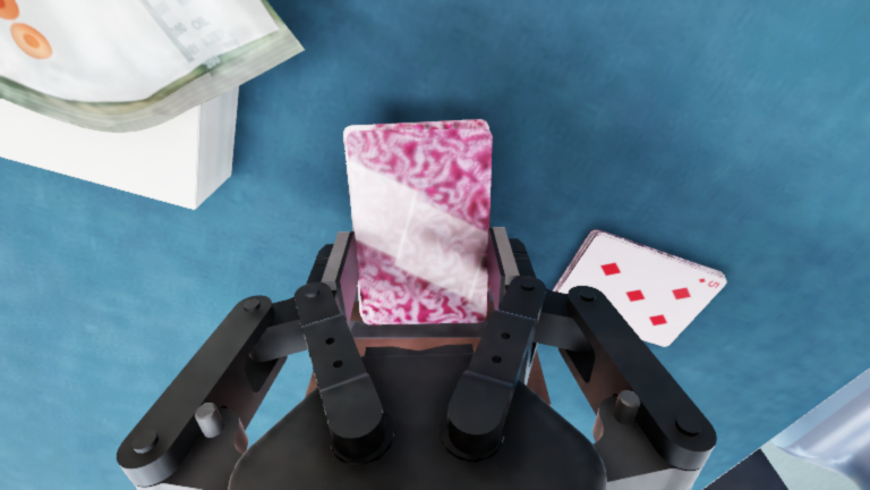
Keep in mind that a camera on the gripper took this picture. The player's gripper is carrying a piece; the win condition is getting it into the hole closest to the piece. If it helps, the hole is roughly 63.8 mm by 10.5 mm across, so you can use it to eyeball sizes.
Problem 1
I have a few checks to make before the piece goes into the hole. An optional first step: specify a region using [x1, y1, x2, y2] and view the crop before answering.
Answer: [230, 80, 590, 440]
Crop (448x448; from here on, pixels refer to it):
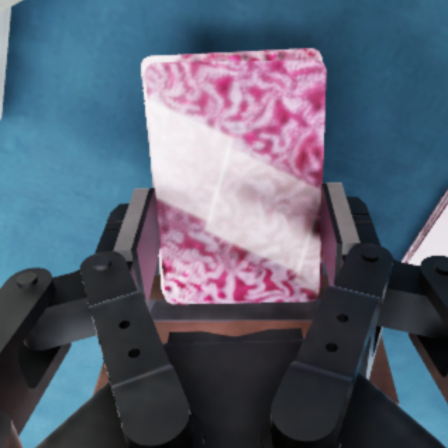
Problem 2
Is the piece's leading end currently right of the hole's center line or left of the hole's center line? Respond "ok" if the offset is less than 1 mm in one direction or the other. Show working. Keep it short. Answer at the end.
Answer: Leading end at (242,299), hole at (236,310)
Gap along the axis ≈ 1.9 mm
Pushed straight in, it lands at (242,303)
Its miss has a component of 6.6 px right
Scale that way ≈ 2.67 px/mm
Offset = 6.6 / 2.67 = 2.5 mm
Final answer: right
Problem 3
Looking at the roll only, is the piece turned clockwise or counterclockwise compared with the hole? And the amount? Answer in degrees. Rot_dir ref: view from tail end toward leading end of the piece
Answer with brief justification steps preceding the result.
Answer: Across its leading end, its midline runs from (169,301) to (315,297)
Matched to the hole, that would run from (169,300) to (316,298)
So it's rolled about 1° counterclockwise
Final answer: 1 degree counterclockwise
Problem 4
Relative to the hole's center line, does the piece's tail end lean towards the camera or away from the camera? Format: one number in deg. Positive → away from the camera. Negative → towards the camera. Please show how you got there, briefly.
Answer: If it were straight, the piece would be seen about 48° from end-on
It's seen about 59° from end-on
Its tail end leans 59 - 48 = 11° away from the camera, so its leading end points towards the camera
Final answer: 11
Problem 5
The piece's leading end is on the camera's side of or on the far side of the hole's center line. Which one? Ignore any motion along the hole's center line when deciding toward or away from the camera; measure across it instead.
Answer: far side
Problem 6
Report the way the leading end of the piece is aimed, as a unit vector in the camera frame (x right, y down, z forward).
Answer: [0.03, 0.93, 0.36]
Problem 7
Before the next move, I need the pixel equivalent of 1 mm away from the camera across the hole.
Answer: 1.9
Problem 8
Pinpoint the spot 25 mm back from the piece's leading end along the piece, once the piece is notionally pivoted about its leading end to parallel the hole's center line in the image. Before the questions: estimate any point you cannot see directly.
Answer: (240,245)
